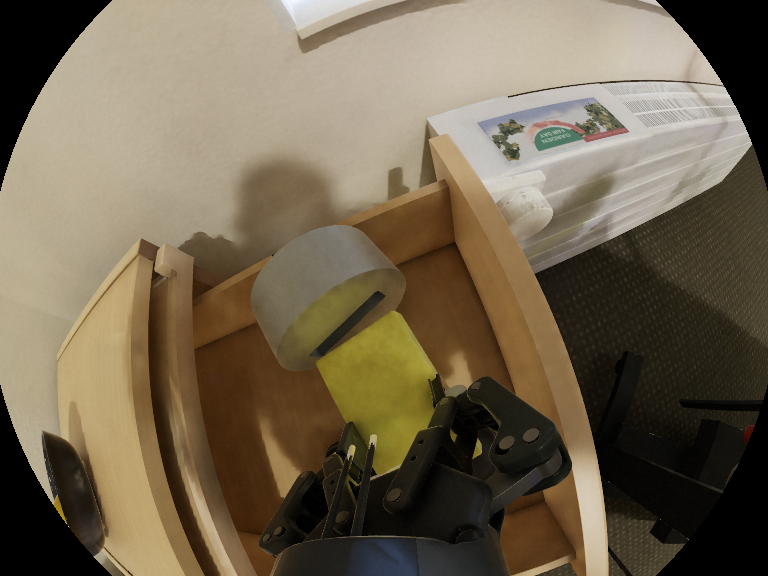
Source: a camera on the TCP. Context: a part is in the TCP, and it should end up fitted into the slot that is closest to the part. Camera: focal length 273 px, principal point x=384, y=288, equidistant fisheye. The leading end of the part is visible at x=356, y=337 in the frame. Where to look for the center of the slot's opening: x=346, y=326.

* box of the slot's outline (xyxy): [307, 290, 386, 356]
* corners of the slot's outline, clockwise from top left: x=307, y=356, x=376, y=290, x=386, y=295, x=321, y=356
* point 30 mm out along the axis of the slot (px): x=370, y=358
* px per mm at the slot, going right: 1.3
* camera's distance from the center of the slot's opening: 20.2 cm
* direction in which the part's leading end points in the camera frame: [-0.50, -0.79, 0.35]
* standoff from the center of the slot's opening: 11.5 mm
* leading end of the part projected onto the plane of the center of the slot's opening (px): x=347, y=325
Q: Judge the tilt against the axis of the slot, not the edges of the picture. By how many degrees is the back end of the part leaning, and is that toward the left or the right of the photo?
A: 8°, toward the left.
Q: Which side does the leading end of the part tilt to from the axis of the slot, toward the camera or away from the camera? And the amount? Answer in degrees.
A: toward, 5 degrees
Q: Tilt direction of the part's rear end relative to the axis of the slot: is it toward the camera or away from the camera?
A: away
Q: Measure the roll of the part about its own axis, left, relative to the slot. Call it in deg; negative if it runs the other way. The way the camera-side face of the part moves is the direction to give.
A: -1
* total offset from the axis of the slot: 0.9 mm
